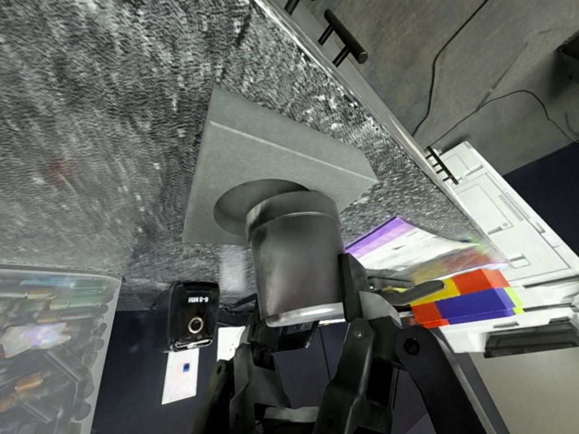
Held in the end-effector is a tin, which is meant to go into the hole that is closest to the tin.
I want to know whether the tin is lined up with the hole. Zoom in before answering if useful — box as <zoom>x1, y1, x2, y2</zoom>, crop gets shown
<zoom>130, 90, 370, 330</zoom>
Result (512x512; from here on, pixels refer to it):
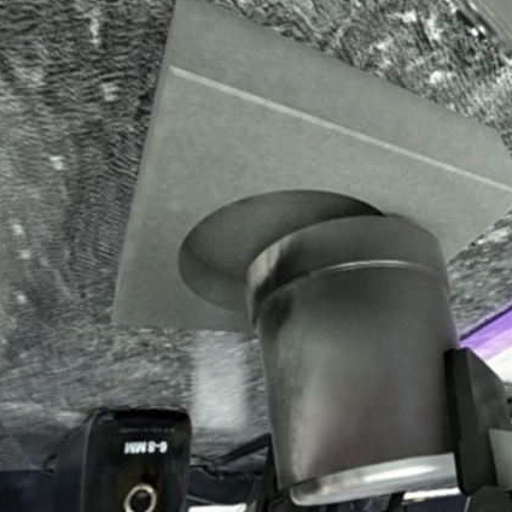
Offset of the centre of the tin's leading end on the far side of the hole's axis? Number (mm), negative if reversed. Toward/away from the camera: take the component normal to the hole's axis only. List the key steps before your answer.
Leading end at (344, 278), hole at (292, 266)
Gap along the axis ≈ 3.3 mm
Pushed straight in, it lands at (343, 270)
Its miss has a component of 12.0 px further from the camera
Scale that way ≈ 1.44 px/mm
Offset = 12.0 / 1.44 = 8.3 mm
Answer: 8.3
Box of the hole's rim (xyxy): [177, 190, 399, 316]
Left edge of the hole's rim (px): (182, 281)
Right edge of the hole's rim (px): (399, 250)
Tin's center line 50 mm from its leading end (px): (369, 412)
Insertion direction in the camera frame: [-0.15, -0.84, 0.53]
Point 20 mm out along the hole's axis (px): (297, 315)
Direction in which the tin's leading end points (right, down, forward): [-0.15, -0.85, 0.51]
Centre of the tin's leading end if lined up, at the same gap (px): (293, 273)
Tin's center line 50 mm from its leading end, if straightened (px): (368, 411)
